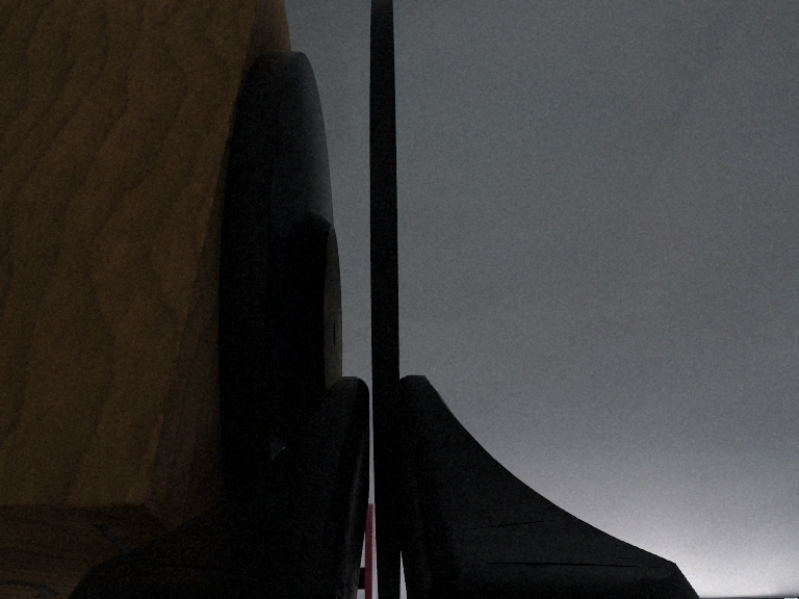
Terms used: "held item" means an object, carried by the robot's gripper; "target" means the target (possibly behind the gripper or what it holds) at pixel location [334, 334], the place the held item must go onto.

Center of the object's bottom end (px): (379,303)
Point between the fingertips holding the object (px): (384,417)
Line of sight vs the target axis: 85°
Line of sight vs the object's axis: 89°
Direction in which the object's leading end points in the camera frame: [-1.00, 0.01, -0.02]
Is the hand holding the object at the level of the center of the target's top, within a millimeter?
No
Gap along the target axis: 12.9 mm
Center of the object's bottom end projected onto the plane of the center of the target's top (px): (329,304)
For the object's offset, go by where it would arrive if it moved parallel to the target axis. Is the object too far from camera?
No
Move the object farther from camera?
Yes
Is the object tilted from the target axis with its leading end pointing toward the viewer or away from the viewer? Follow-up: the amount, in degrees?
0°
